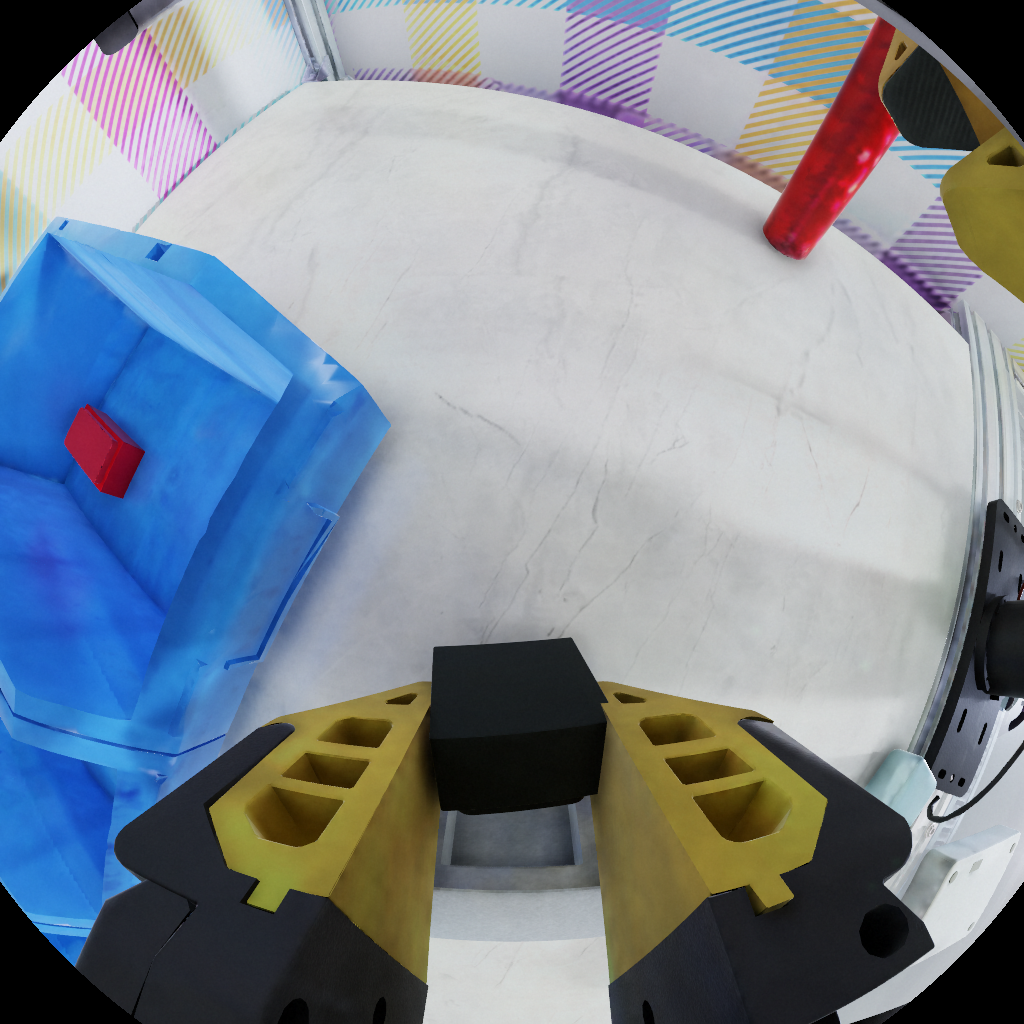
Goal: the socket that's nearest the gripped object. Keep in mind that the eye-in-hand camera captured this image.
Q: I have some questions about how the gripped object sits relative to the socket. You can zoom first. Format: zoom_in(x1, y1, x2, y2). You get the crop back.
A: zoom_in(360, 700, 680, 1020)
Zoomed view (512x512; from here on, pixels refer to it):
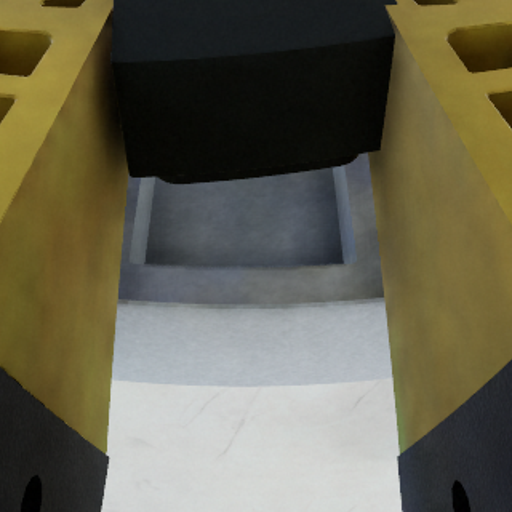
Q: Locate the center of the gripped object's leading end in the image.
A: (246, 108)
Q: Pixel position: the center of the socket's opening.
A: (243, 183)
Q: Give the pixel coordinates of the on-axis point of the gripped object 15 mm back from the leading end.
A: (245, 28)
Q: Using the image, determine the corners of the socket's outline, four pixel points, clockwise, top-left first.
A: (151, 109), (336, 108), (357, 262), (128, 263)
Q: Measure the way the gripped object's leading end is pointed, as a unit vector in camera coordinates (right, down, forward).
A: [0.01, 0.98, 0.20]
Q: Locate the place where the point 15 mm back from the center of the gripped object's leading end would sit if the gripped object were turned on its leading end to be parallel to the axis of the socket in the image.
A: (245, 32)
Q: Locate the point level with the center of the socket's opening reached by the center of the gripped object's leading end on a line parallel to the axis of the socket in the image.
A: (247, 192)
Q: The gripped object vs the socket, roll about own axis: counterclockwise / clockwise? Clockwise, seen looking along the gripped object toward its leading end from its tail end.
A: Counterclockwise
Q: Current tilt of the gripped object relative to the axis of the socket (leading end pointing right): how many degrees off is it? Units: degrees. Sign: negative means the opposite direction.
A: 0
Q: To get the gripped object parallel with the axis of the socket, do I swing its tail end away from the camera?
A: No
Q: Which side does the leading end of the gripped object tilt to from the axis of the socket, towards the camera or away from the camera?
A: Towards
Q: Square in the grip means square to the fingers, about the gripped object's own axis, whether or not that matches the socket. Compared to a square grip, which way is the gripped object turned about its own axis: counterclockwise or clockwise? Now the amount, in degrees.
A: Counterclockwise, 8°
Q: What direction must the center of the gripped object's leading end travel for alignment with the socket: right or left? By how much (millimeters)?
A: Left, 0.7 mm
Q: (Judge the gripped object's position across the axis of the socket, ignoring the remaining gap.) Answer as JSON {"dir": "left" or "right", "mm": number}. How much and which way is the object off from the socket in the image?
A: {"dir": "right", "mm": 0.7}
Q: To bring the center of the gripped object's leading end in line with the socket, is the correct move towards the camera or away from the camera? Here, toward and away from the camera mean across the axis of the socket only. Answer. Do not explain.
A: Away
